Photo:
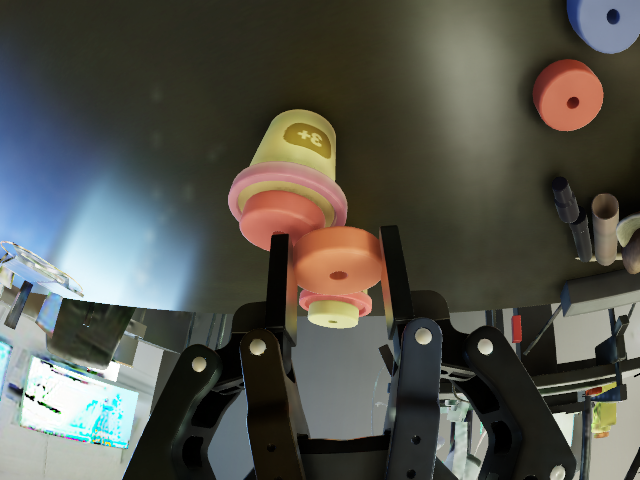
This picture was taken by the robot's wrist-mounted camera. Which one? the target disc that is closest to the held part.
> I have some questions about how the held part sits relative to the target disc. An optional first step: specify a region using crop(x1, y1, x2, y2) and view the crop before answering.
crop(70, 70, 430, 430)
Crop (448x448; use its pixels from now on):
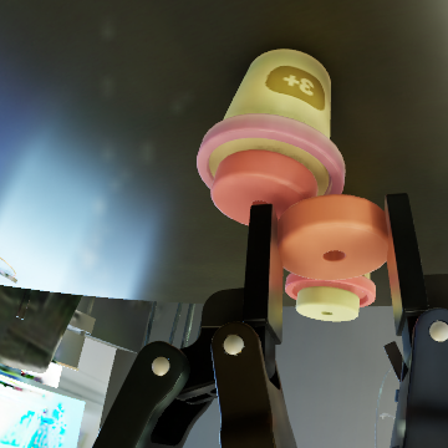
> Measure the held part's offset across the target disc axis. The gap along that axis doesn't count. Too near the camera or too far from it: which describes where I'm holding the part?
Too near the camera.
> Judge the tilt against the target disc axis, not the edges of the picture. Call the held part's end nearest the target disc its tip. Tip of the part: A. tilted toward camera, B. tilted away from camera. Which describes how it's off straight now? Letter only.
B
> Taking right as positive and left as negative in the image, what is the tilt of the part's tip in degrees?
-7°
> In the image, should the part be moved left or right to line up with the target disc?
Left
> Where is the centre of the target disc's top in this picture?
(261, 206)
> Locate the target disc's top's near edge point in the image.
(261, 176)
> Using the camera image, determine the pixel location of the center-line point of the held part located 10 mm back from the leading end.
(334, 253)
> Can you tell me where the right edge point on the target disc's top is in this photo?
(314, 215)
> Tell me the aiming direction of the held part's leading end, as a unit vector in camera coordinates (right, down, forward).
[-0.01, -0.82, 0.58]
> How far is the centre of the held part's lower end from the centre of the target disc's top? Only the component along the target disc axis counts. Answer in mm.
6 mm
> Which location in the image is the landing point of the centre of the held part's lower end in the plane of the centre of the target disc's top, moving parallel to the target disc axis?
(334, 211)
